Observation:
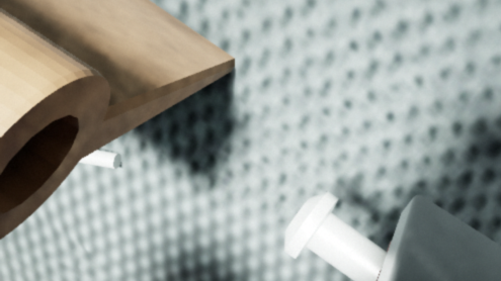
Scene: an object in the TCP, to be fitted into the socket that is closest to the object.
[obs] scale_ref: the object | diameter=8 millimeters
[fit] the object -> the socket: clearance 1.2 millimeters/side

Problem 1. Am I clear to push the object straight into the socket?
No. Tilt the object's back end 3 degrees up in the image and 7 degrees farther from the camera, pivoting on its leading end. Move the object 9.1 mm down in the image and 7.9 mm closer to the camera. Then slide it straight in.
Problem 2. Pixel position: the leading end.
(297, 214)
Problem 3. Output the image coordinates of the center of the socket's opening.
(36, 164)
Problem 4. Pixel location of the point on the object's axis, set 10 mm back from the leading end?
(373, 268)
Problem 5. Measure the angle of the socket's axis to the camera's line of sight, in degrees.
72
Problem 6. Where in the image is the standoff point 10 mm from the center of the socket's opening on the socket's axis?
(136, 226)
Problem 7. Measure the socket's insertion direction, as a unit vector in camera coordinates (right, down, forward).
[-0.82, -0.56, -0.11]
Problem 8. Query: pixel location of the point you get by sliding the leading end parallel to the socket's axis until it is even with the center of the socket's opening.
(122, 101)
